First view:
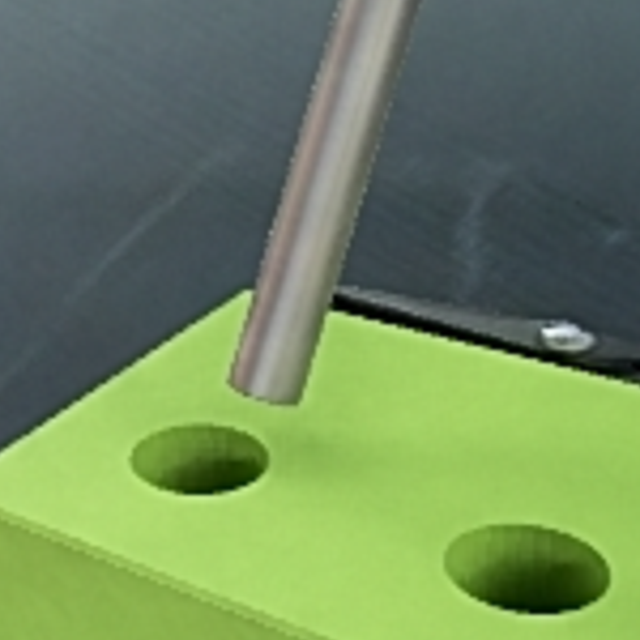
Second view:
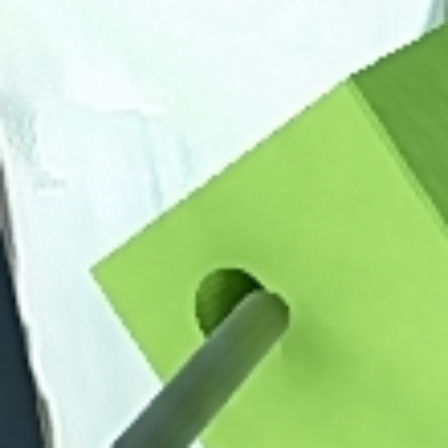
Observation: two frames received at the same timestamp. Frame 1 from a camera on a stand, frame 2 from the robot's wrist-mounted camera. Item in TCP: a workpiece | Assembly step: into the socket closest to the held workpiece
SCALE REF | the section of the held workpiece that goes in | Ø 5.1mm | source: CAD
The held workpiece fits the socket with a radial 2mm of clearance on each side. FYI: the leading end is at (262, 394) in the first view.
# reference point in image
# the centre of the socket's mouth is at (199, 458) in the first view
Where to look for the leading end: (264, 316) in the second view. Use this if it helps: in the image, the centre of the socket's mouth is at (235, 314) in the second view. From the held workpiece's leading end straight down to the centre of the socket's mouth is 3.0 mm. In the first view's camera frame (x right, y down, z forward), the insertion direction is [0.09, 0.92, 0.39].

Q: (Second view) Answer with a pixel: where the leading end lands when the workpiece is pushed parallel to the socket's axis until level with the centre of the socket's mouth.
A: (281, 306)
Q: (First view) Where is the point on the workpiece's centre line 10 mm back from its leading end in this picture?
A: (306, 251)
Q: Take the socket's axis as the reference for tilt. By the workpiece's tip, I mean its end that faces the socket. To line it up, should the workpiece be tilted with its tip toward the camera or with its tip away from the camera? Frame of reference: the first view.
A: Tilt it 16° with its tip away from the camera.
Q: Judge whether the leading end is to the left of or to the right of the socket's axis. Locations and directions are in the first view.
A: right
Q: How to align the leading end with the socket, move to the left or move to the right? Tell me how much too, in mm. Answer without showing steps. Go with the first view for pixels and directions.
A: 4 mm left
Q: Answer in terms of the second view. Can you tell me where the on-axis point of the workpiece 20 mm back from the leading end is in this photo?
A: (226, 361)
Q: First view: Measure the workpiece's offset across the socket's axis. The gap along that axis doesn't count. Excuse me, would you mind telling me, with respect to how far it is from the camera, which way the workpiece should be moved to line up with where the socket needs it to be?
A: Nearer the camera
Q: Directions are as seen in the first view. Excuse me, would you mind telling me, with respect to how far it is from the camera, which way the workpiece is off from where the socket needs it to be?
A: Too far from the camera
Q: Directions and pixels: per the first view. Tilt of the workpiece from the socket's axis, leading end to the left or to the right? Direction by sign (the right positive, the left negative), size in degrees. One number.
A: -18
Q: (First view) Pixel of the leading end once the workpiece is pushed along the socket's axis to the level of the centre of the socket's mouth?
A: (263, 434)
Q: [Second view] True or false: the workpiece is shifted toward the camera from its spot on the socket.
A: True
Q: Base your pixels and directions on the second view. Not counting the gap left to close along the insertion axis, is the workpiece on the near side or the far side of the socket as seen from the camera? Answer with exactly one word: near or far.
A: near
